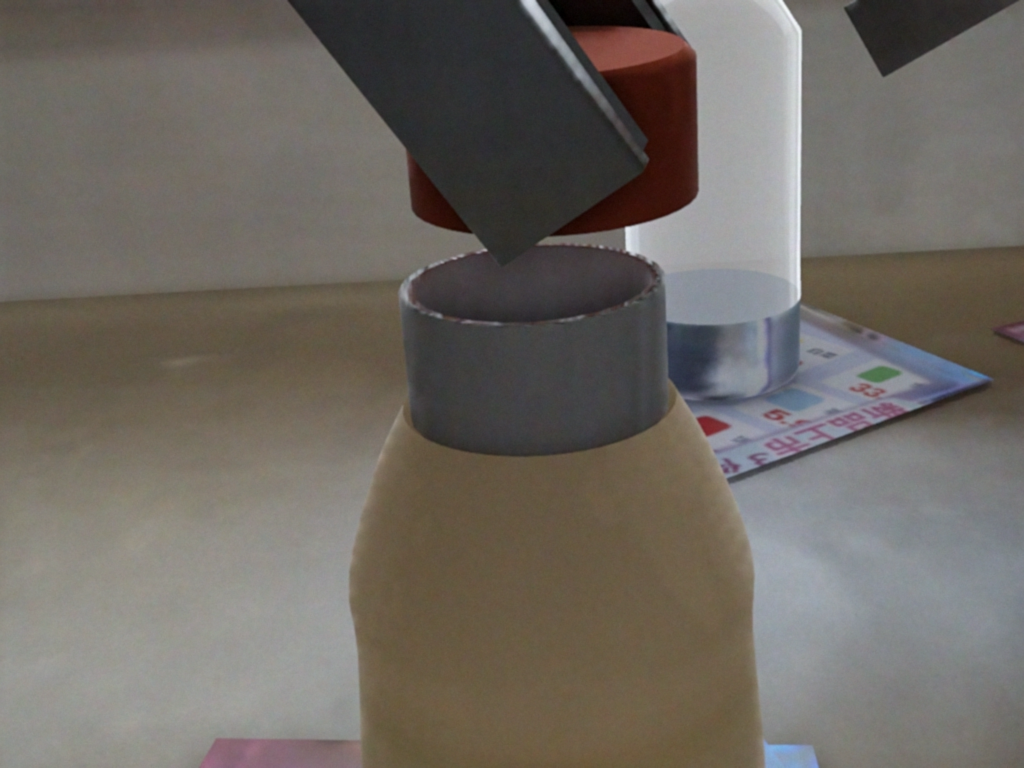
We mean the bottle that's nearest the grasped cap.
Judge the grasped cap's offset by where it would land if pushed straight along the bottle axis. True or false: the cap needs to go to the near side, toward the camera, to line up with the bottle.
True
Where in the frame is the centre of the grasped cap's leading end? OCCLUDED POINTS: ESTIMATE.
(554,194)
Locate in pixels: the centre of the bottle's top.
(531,281)
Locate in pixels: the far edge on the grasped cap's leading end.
(550,159)
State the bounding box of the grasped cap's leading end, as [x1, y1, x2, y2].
[411, 158, 698, 237]
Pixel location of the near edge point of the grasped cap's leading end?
(558,236)
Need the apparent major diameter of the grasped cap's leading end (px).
288 px
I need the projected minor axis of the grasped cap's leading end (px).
77 px
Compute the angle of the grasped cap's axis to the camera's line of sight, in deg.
75°
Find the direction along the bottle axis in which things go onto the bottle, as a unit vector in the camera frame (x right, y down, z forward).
[0.07, 0.92, 0.38]
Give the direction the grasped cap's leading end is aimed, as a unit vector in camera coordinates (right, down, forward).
[0.06, 0.92, 0.38]
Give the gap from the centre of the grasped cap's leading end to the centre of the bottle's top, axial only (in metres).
0.009 m
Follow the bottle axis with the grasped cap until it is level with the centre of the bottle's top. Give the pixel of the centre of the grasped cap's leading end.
(557,254)
